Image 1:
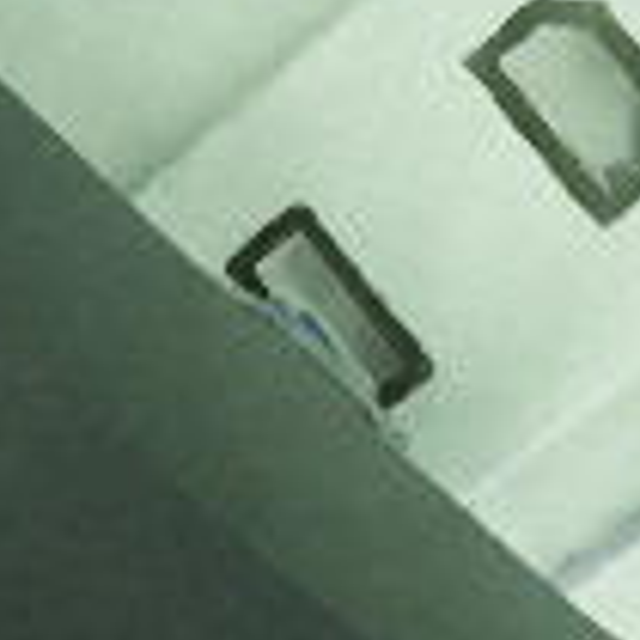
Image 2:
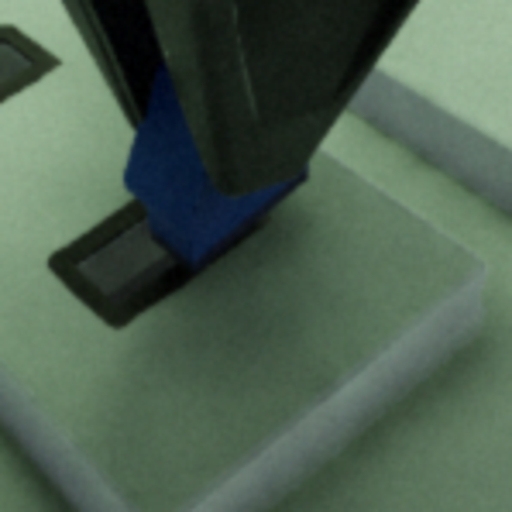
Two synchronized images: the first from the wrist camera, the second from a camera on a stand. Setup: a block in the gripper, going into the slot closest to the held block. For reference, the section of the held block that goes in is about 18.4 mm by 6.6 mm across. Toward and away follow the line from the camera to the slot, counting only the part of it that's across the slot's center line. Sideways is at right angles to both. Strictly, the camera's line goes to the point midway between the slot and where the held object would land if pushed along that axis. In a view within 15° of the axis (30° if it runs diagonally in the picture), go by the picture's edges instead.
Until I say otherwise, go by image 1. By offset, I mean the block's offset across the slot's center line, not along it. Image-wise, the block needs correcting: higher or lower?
Higher
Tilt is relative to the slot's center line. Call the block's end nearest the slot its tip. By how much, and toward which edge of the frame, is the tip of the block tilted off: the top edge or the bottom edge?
6° toward the bottom edge
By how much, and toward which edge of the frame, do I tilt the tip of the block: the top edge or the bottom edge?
6° toward the top edge
